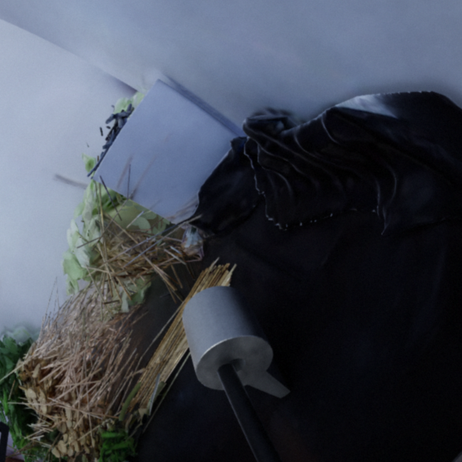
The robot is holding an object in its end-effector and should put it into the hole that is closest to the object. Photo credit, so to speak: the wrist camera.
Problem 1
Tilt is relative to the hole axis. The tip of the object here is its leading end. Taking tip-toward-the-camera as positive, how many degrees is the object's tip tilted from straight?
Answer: -2.6 degrees

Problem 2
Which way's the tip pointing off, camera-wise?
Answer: Away from the camera.

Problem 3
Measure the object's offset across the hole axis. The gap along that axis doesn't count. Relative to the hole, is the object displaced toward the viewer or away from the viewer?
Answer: Toward the viewer

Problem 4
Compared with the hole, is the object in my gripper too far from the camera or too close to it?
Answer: It's too close to the camera.

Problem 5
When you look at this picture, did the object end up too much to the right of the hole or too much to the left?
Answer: left
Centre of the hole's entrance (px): (235, 365)
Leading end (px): (225, 370)
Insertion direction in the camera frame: [-0.31, -0.58, 0.76]
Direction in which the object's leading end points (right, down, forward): [-0.36, -0.52, 0.77]
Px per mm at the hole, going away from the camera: 0.9
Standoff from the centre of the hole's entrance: 5.7 mm
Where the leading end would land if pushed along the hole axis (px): (223, 364)
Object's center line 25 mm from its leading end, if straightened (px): (236, 399)
